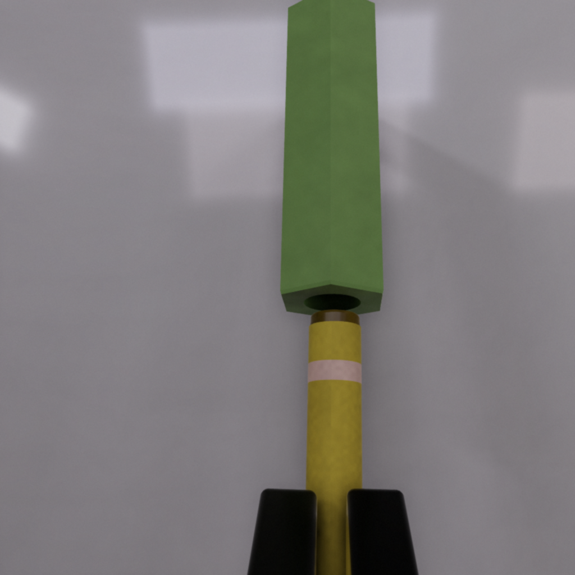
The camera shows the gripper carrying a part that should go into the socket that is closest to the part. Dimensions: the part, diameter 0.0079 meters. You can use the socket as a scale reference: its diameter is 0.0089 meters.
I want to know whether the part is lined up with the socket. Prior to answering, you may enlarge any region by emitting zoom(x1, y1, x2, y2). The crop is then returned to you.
zoom(210, 230, 520, 540)
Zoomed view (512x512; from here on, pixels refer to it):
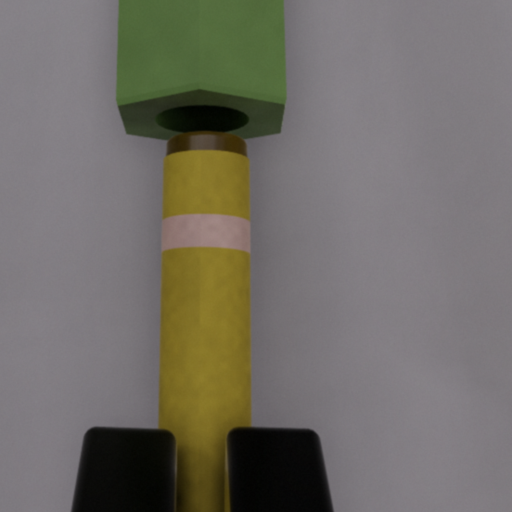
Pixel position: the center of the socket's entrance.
(201, 120)
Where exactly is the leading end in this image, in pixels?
(206, 140)
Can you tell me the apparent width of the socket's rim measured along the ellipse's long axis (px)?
94 px
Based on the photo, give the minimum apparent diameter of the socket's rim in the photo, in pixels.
29 px
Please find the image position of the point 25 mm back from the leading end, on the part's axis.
(204, 425)
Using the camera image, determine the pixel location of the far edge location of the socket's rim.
(202, 133)
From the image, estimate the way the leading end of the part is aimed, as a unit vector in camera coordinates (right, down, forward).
[0.03, -0.95, 0.31]
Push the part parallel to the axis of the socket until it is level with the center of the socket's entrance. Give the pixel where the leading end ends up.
(206, 112)
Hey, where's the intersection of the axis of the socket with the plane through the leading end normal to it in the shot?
(201, 147)
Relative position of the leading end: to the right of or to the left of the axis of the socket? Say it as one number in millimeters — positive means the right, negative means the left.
0
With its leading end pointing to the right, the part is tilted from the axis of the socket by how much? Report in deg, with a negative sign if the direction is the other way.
+1
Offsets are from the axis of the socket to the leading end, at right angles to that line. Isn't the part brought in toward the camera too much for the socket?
Yes
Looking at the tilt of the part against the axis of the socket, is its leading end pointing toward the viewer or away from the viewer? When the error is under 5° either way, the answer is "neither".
neither
